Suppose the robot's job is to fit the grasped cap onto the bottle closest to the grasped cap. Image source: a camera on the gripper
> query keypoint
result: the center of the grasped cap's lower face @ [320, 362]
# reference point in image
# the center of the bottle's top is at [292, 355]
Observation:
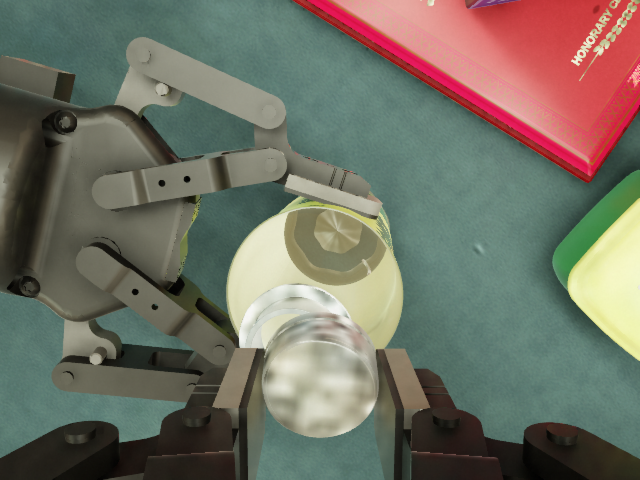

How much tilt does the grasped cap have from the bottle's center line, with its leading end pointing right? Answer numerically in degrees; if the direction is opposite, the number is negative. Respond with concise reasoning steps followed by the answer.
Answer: Leading end at [320, 362]
10 mm back along its center line: [320, 384]
If it were straight, that would be at [317, 378]
The difference has a component of 4.6 px right
At about 4.31 px/mm, that's 4.6 / 4.31 = 1.1 mm
Its back end leans asin(1.1 / 10) = 6° that way, so its leading end points left
=> -6
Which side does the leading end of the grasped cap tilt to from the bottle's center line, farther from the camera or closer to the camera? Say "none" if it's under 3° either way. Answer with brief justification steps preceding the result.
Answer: If it were straight, the grasped cap would be seen about 21° from end-on
It's seen about 30° from end-on
Its back end leans 30 - 21 = 9° farther from the camera, so its leading end points closer to the camera
=> Closer
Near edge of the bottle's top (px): [304, 309]
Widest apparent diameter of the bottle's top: 97 px
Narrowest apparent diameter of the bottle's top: 92 px
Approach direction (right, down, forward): [0.07, -0.17, 0.98]
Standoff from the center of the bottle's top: 4.8 mm
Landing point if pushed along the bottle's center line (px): [321, 356]
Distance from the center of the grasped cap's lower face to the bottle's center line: 7.6 mm
